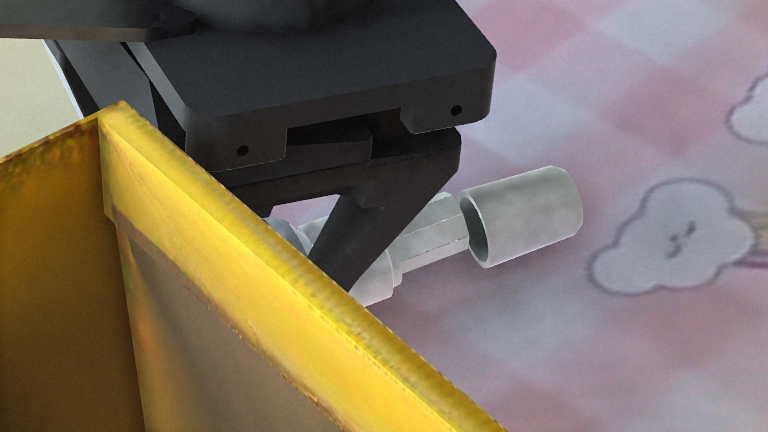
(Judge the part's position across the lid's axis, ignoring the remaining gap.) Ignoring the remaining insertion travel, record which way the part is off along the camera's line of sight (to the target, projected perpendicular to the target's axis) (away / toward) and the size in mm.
Away, 1.3 mm
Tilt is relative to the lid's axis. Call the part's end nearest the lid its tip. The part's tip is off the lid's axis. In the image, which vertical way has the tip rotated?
Up
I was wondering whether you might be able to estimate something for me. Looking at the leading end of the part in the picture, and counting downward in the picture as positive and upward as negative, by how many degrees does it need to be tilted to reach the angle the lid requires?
+2°
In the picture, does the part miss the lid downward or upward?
It misses upward in the picture.
